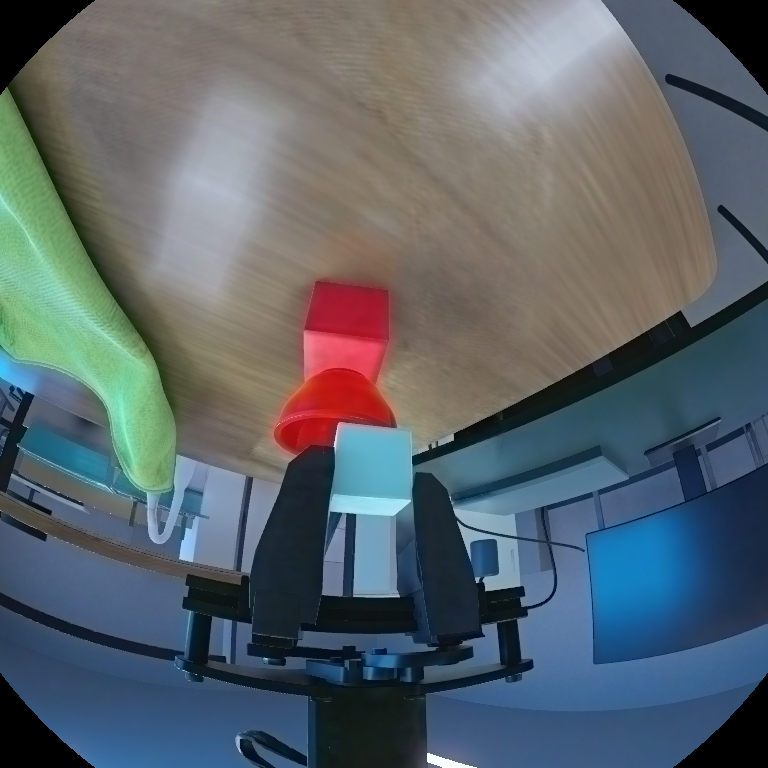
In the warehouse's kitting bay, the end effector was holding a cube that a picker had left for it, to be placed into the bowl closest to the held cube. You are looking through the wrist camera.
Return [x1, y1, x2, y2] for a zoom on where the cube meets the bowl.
[130, 300, 510, 680]
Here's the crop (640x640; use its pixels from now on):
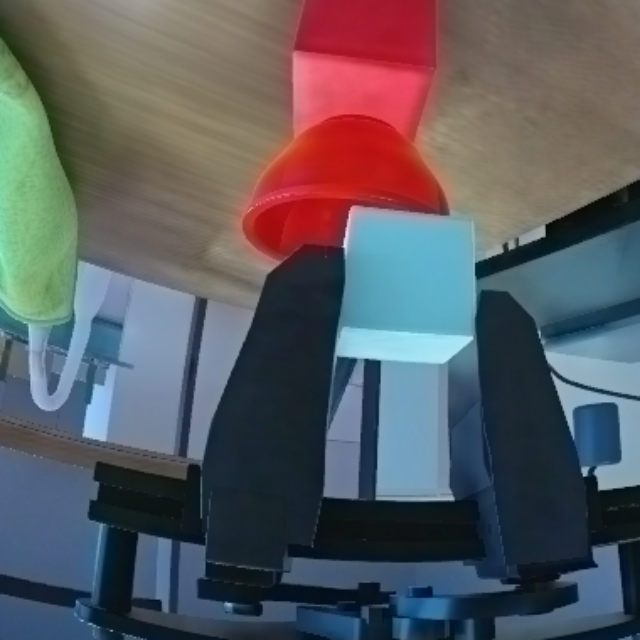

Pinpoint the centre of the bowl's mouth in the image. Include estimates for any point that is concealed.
(347, 243)

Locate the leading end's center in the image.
(403, 236)

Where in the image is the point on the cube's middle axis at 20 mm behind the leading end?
(399, 332)

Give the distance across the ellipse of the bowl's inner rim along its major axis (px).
192 px

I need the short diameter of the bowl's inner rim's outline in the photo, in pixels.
75 px

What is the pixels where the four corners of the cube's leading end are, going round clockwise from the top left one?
(351, 202), (474, 216), (444, 262), (341, 252)

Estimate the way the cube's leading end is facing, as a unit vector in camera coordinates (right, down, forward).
[0.01, -0.83, 0.56]

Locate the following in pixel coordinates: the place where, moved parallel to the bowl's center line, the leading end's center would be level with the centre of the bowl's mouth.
(403, 226)

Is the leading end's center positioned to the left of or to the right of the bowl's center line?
Right

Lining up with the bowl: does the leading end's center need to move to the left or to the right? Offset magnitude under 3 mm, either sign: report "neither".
Left

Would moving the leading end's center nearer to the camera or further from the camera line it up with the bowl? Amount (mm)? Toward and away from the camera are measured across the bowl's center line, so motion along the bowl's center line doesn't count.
Further, 10.8 mm

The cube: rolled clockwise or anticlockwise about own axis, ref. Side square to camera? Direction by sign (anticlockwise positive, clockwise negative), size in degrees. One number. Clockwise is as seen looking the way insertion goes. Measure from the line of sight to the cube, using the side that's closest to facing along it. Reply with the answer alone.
-9

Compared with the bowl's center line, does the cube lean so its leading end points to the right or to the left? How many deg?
0°

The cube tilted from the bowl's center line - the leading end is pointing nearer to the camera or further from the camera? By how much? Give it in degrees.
Further, 1°
